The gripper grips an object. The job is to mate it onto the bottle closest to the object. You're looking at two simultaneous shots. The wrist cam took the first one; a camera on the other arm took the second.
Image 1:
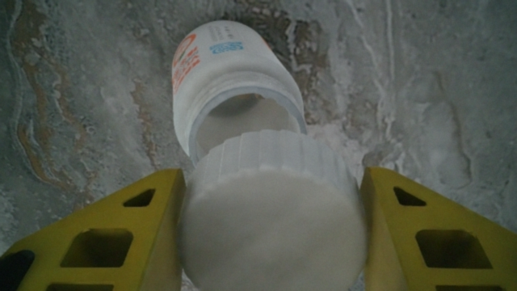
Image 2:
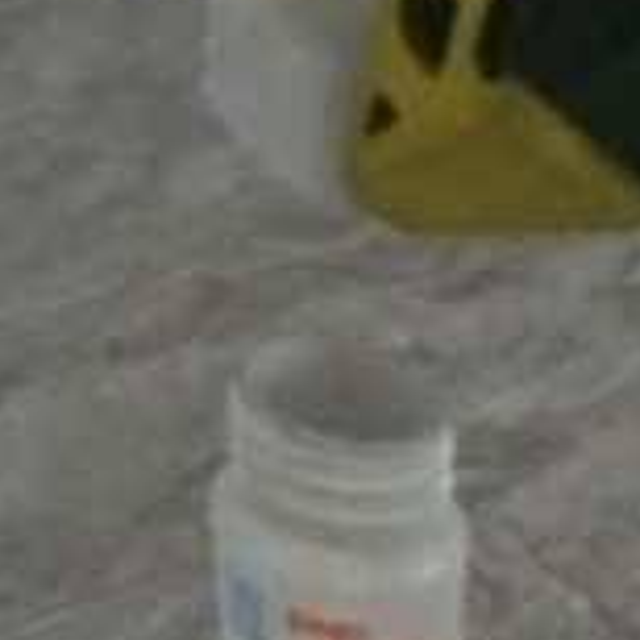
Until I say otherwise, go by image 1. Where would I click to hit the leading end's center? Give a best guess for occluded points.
(272, 207)

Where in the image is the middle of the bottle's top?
(249, 143)

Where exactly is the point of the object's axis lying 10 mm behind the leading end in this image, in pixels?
(272, 234)

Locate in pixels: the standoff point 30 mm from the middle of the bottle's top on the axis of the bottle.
(267, 194)

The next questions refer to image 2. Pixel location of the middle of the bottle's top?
(343, 387)

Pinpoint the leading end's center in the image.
(349, 124)

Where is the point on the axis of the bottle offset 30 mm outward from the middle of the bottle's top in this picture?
(345, 167)

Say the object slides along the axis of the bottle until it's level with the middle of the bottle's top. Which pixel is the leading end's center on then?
(346, 385)

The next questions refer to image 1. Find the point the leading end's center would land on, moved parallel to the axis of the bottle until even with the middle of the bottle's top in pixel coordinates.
(250, 146)

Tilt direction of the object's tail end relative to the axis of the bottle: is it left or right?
Left

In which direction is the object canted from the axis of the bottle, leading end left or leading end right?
Right

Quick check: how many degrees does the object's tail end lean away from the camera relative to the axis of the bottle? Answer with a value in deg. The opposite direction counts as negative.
1

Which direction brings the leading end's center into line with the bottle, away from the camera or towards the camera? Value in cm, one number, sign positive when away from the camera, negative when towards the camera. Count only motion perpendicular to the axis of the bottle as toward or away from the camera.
-0.09

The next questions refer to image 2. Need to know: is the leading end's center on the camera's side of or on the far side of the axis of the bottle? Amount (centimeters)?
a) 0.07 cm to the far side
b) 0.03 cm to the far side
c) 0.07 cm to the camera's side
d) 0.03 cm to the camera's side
a

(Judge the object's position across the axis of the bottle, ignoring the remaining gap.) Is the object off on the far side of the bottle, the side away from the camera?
Yes
